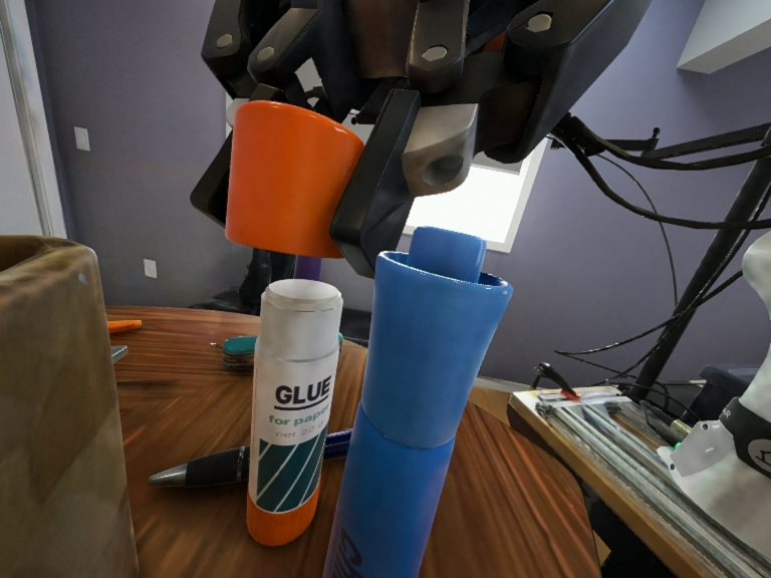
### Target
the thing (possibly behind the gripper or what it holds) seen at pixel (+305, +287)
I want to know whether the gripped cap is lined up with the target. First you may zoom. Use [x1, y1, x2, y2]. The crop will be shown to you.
[20, 60, 410, 450]
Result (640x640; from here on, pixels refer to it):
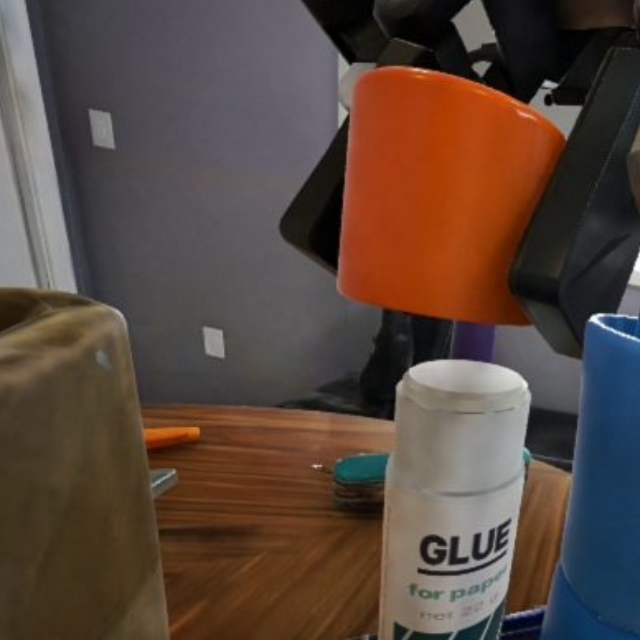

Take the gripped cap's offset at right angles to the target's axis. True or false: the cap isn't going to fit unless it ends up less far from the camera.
False

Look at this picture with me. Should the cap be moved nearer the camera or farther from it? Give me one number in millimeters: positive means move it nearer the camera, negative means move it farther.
-14.1 mm

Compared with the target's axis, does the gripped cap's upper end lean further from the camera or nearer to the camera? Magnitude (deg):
further, 3 deg

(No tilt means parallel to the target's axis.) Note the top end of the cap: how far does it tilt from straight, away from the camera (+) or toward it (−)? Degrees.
3°

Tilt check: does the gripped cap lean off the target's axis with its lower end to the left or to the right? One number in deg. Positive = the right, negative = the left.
-2

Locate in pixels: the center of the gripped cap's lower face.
(447, 306)

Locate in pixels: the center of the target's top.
(469, 374)

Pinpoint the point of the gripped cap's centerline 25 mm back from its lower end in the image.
(467, 121)

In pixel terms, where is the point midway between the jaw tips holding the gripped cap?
(443, 307)

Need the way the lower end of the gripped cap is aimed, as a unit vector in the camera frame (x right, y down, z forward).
[-0.19, 0.96, 0.20]

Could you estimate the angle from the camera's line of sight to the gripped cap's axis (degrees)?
84 deg

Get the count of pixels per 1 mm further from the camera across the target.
1.6

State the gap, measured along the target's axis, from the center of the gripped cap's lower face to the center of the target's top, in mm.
14.5 mm

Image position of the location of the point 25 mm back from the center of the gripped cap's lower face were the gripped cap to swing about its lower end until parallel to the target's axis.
(461, 116)

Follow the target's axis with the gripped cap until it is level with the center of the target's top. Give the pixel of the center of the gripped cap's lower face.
(440, 399)

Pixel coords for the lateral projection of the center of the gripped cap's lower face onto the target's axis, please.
(476, 298)

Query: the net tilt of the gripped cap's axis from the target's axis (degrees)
4 deg
